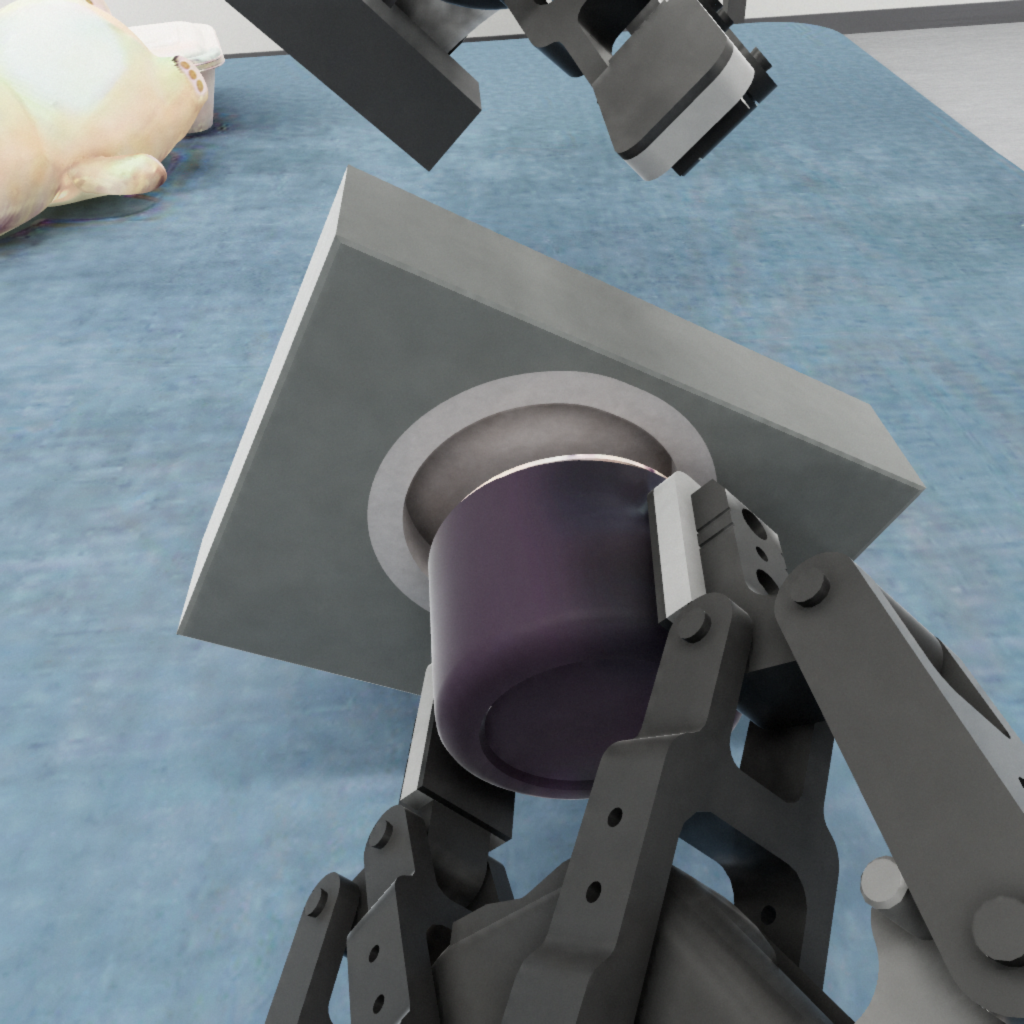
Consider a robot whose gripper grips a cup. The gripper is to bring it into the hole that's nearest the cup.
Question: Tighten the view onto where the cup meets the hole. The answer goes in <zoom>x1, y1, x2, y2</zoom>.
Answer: <zoom>150, 290, 720, 860</zoom>
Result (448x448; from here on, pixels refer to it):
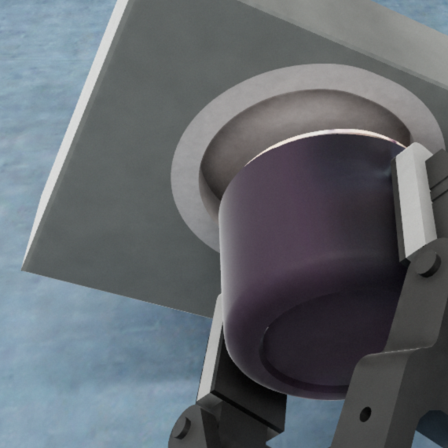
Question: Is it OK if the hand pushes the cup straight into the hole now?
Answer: No. Tilt the cup's back end 3° to the near side, pivoting on its leading end. Shift the cup 4 mm left and 3 mm to the near side. Then push it straight in.
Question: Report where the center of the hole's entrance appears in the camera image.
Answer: [309, 180]
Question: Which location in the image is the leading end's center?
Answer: [329, 208]
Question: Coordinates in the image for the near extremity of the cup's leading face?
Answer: [316, 127]
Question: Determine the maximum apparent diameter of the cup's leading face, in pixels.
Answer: 212
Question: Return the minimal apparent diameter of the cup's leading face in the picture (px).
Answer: 147
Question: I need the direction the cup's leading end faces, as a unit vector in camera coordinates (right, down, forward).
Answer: [-0.07, -0.69, 0.72]
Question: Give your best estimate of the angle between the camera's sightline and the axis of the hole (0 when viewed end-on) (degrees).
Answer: 41
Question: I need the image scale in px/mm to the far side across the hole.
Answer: 2.7
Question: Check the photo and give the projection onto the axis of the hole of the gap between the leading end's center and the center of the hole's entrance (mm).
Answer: 9
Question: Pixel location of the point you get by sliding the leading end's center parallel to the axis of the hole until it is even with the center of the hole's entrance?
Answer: [325, 186]
